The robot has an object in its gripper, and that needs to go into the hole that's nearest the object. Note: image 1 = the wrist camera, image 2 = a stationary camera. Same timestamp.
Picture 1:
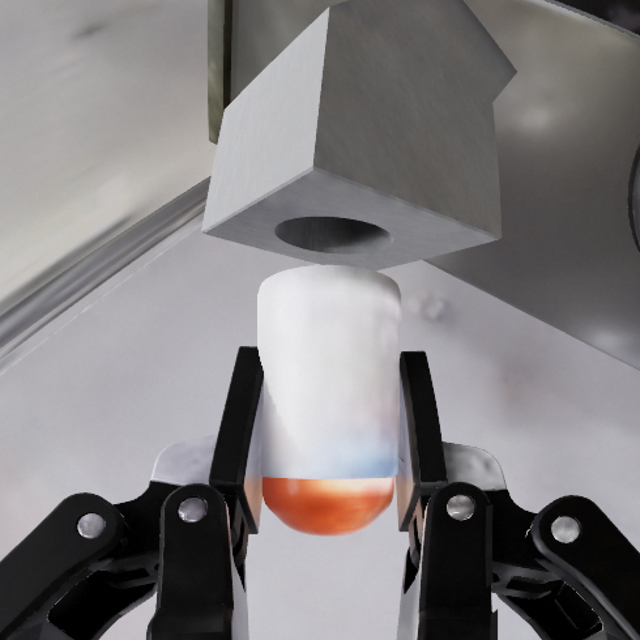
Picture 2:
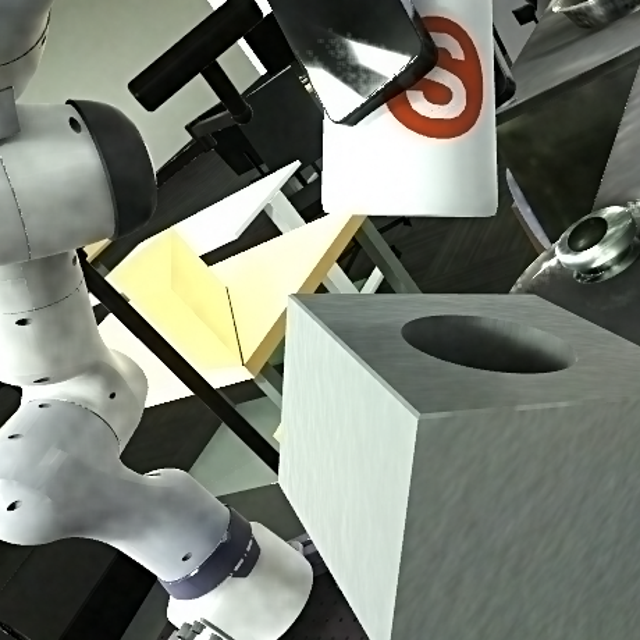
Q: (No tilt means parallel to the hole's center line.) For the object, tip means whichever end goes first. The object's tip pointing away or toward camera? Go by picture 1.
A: away
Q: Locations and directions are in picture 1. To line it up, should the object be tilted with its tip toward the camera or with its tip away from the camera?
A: Tilt it 10° with its tip toward the camera.
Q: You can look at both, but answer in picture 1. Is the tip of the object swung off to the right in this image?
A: No.
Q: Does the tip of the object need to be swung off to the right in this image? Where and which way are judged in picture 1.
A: Yes.
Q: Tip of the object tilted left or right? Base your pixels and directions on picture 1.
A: Left
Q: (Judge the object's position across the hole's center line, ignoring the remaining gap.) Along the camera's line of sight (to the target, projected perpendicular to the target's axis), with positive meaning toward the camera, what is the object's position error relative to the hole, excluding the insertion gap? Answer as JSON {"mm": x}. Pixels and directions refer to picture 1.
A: {"mm": 21.6}
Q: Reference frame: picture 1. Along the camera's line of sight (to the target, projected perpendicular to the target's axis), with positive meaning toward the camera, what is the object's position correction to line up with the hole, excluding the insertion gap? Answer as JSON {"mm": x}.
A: {"mm": -21.6}
